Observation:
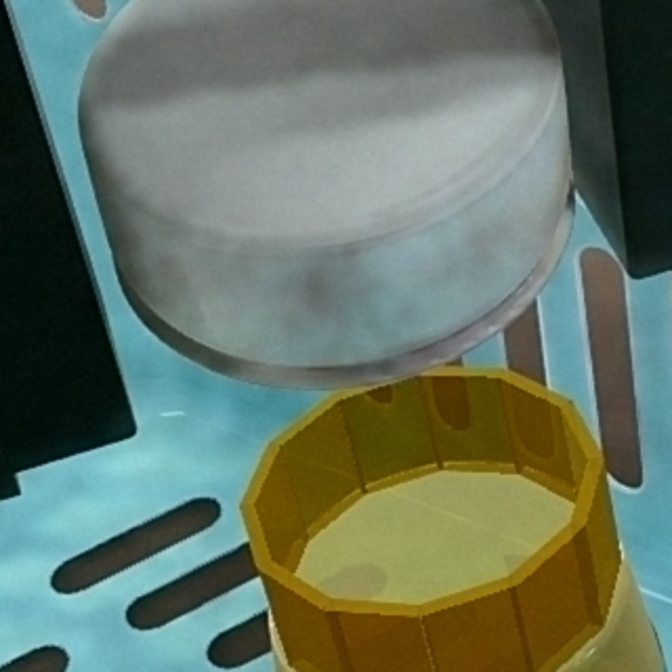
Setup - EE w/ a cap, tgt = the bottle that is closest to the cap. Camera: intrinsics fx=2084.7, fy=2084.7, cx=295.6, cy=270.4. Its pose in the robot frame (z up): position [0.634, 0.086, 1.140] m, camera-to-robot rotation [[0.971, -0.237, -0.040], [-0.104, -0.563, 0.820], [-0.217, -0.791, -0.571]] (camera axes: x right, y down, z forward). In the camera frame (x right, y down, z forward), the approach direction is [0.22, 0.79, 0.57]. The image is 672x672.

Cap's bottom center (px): (341, 213)
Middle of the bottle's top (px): (419, 482)
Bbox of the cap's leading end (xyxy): [114, 57, 575, 395]
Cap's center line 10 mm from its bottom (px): (325, 128)
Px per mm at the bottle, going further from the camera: 7.4
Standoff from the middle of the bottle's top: 27 mm
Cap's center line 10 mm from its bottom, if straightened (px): (316, 114)
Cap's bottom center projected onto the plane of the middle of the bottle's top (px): (402, 455)
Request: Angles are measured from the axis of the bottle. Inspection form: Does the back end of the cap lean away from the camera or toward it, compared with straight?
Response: The back end leans 12° toward the camera.
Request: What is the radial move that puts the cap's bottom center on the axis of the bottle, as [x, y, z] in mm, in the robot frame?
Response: [0.9, -4.2, 0.0]
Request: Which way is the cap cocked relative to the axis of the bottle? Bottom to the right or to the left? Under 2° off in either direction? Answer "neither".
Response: Left
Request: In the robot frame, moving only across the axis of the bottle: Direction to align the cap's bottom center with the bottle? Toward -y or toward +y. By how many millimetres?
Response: 4 mm -y
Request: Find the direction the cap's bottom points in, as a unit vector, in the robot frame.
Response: [-0.05, 0.20, -0.98]
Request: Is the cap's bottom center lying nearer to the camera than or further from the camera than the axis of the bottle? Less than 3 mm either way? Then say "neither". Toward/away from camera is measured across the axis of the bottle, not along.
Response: Further
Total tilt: 12°
